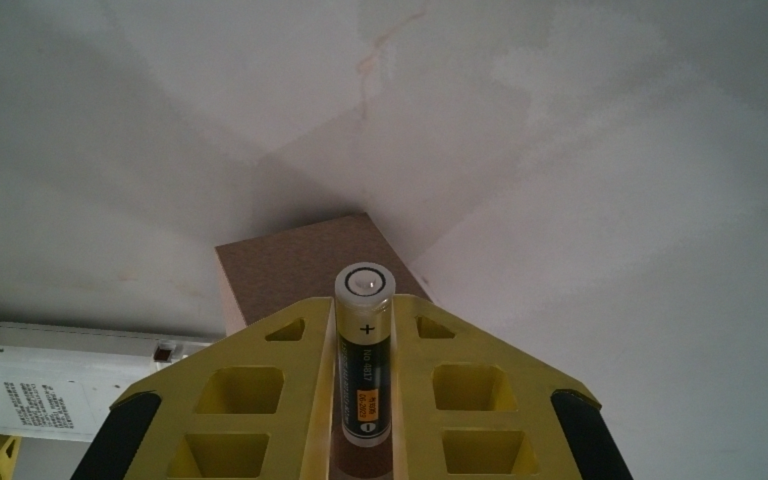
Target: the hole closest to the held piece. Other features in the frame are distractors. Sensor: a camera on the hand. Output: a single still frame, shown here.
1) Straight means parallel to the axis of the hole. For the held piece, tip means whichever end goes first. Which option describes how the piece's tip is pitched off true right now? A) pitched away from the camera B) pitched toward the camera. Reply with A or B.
A
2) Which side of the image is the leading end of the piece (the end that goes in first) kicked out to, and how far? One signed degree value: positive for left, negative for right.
-2°
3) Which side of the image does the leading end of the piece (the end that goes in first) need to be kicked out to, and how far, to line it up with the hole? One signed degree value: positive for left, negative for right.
2°
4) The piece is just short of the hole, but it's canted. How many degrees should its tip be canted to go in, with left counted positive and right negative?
+2°
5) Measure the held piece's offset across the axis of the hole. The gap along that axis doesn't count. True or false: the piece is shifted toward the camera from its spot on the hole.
False
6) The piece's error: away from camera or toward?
Away from the camera.
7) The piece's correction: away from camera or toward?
Toward the camera.
